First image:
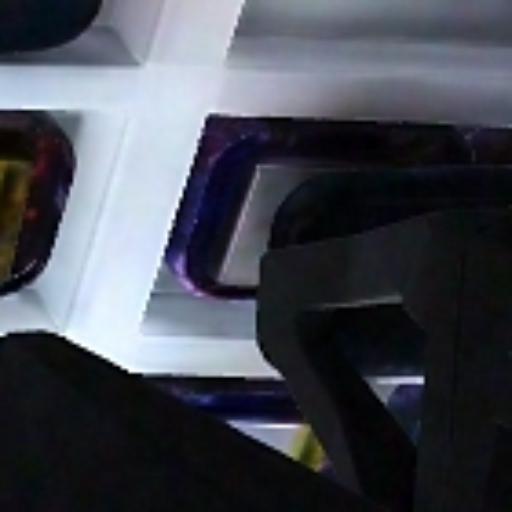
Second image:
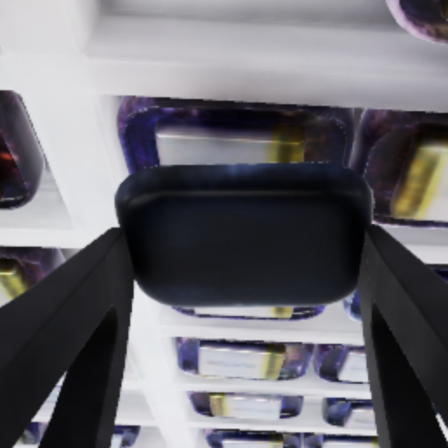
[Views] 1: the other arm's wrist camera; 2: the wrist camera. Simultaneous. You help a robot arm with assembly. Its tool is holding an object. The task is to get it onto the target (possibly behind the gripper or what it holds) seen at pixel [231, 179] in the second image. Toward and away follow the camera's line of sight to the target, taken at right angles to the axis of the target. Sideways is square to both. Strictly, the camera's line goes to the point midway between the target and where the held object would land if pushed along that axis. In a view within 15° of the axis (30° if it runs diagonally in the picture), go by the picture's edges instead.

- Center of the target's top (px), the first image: (321, 230)
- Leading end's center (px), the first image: (401, 272)
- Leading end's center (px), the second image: (246, 238)
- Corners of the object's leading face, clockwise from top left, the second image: (103, 165), (378, 159), (363, 298), (141, 301)
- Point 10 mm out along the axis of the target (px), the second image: (227, 220)
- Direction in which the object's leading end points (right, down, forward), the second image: [0.00, -0.66, 0.75]
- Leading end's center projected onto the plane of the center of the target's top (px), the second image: (250, 171)
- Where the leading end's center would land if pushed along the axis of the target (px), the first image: (350, 217)
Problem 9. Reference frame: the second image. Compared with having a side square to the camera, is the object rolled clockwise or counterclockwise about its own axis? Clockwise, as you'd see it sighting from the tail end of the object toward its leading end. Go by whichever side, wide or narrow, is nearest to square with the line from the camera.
Counterclockwise
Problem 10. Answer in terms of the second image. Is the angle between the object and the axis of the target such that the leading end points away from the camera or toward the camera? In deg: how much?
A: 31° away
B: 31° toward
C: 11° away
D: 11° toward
C
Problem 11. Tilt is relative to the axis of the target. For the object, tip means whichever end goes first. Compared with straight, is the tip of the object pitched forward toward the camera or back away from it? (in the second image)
The tip is pitched back away from the camera.
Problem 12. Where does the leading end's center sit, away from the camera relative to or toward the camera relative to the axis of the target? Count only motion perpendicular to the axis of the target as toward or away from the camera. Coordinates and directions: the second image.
Toward
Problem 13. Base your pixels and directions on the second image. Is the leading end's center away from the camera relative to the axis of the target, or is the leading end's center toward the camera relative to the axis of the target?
Toward
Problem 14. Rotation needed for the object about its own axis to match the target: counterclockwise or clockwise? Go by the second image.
Clockwise
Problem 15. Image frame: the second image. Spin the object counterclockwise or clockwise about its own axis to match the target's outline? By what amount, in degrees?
Clockwise, 4°
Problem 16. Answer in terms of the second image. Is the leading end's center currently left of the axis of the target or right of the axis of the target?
Right
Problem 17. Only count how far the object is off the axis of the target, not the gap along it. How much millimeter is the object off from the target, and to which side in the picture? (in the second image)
3.9 mm to the right
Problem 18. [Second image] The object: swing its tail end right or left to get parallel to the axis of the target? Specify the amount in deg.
Left, 1°
